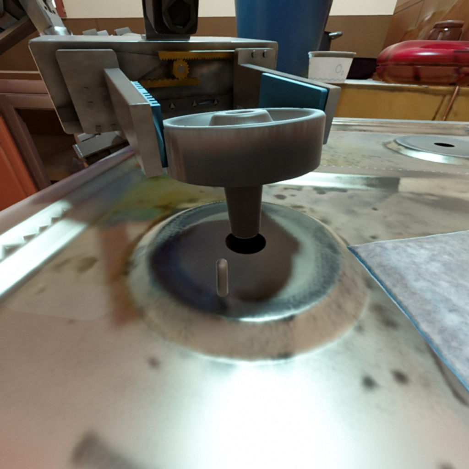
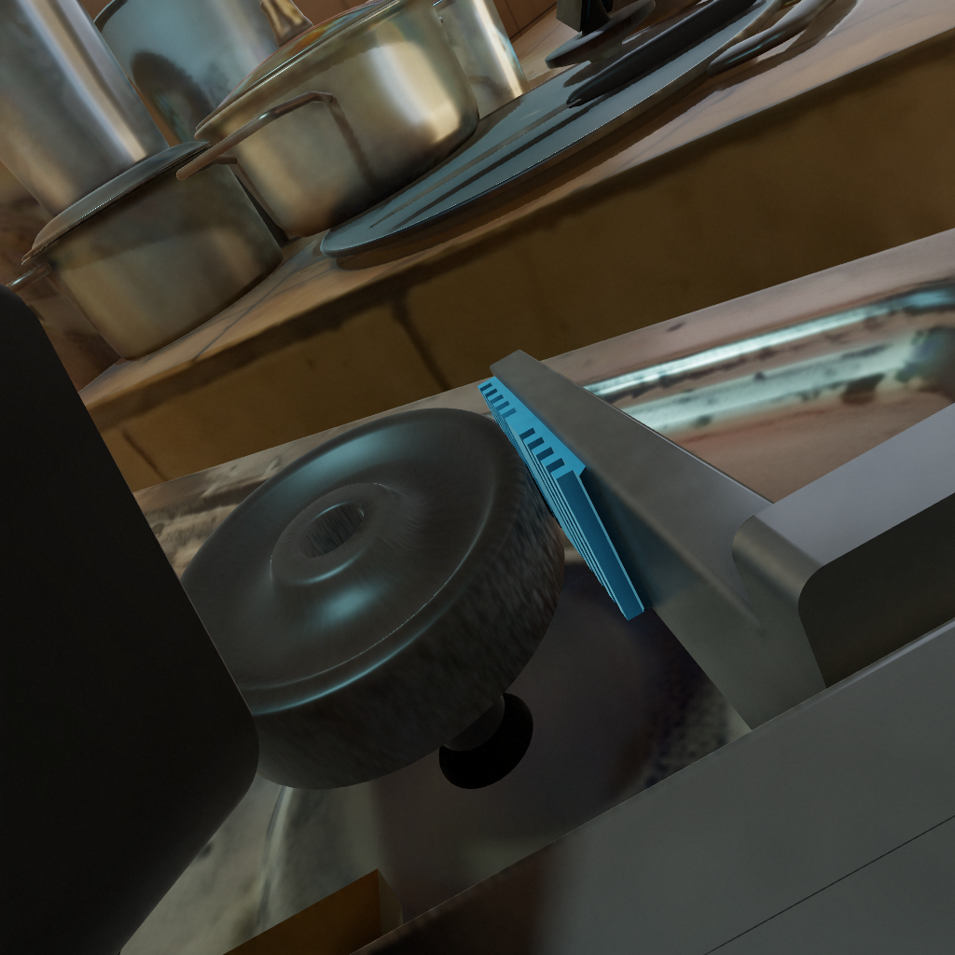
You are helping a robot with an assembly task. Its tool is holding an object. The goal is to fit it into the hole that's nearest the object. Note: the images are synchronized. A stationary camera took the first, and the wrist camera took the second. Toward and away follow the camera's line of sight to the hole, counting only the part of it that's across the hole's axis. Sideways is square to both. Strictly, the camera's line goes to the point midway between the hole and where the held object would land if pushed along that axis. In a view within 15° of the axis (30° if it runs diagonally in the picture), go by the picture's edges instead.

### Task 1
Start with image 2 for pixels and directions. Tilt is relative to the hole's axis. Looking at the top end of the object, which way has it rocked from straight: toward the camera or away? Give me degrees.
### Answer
Toward the camera, 5°
